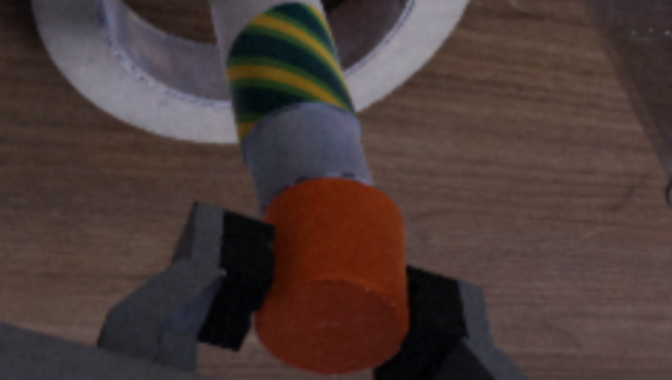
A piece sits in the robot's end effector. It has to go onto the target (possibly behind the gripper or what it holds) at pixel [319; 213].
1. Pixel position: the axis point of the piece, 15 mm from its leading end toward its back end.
(331, 290)

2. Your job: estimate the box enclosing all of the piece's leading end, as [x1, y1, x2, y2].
[261, 177, 404, 276]

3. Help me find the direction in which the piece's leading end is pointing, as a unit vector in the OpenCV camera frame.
[0.07, -0.68, 0.73]

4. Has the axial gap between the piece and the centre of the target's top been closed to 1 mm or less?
No

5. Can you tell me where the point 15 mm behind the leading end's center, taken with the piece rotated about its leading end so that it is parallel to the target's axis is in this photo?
(350, 295)

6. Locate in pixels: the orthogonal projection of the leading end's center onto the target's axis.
(333, 264)

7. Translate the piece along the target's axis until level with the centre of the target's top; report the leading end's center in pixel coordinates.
(318, 177)

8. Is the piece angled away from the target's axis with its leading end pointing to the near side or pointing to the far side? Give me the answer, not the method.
Far side

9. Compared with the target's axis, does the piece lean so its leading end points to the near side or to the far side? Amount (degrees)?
10° to the far side

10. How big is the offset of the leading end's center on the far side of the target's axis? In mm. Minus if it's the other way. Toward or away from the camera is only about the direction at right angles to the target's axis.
-11.4
